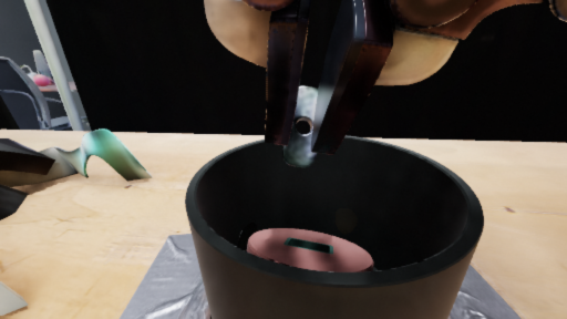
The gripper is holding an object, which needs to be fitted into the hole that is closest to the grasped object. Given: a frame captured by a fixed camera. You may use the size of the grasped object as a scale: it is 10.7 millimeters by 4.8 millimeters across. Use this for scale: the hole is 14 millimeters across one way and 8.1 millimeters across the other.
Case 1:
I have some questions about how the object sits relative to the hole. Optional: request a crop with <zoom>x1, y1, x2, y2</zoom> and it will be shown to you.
<zoom>180, 30, 420, 270</zoom>
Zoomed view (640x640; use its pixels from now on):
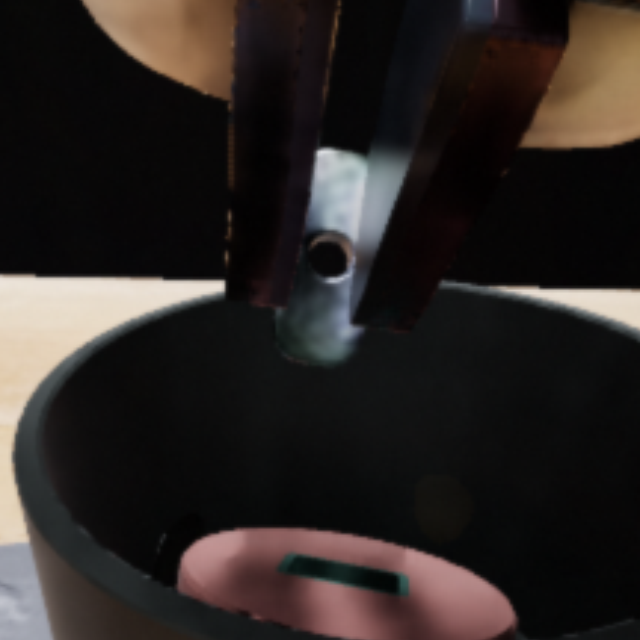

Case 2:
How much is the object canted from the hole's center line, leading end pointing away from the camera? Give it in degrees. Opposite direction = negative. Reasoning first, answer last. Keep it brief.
If it were straight, the object would be seen about 91° from end-on
It's seen about 92° from end-on
Its rear end leans 92 - 91 = 1° further from the camera, so its leading end points nearer to the camera
Final answer: -1

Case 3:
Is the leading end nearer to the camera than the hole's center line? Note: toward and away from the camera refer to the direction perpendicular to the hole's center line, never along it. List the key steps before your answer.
Leading end at (313, 364), hole at (343, 573)
Gap along the axis ≈ 26.2 mm
Pushed straight in, it lands at (285, 582)
Its miss has a component of 18.8 px nearer to the camera
Scale that way ≈ 2.59 px/mm
Offset = 18.8 / 2.59 = 7.3 mm
Final answer: Yes

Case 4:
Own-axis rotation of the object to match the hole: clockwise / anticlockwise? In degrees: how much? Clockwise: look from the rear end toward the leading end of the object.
Clockwise, 12°

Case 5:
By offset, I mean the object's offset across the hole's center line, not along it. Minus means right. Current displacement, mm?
7.0 mm

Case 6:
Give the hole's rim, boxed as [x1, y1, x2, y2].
[285, 554, 399, 594]

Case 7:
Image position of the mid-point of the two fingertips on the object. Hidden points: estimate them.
(329, 248)

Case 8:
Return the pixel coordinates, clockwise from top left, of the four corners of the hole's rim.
(296, 554), (399, 574), (398, 594), (285, 571)
